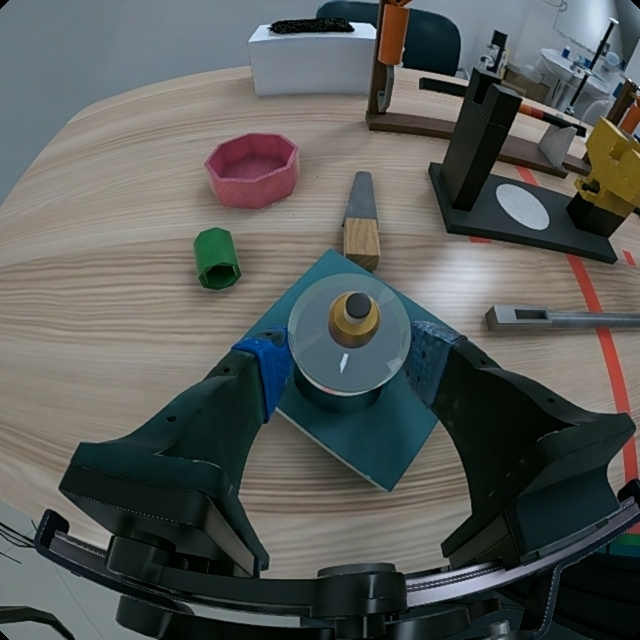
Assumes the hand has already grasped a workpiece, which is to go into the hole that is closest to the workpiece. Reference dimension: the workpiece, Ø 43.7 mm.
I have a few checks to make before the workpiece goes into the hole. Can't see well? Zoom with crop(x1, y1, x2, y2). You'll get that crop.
crop(190, 210, 460, 480)
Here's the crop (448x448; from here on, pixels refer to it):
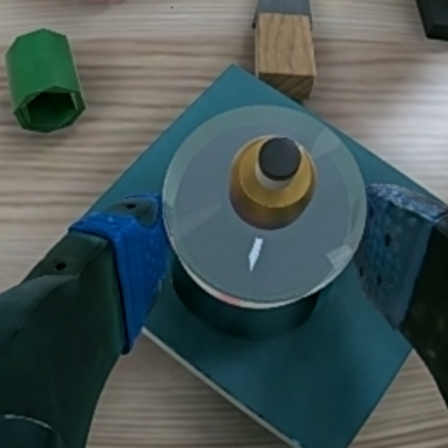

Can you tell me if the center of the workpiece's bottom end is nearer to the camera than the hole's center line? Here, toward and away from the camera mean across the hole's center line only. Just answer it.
no

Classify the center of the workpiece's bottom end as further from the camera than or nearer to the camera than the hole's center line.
further

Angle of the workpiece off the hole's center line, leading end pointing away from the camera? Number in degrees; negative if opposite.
+10

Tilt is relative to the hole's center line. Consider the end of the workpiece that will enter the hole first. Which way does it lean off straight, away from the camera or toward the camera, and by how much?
Away from the camera, 10°

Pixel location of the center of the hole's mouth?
[252, 253]

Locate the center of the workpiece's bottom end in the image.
[259, 220]

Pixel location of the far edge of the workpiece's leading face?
[278, 141]

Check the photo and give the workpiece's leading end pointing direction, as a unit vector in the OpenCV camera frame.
[0.01, 0.29, 0.96]

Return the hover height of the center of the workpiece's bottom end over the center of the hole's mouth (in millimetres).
9.6

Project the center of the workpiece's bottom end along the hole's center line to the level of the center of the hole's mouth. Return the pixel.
[255, 233]

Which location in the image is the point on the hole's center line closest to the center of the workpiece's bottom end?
[256, 240]

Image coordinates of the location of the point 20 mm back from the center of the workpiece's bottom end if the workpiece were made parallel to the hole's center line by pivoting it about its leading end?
[267, 185]
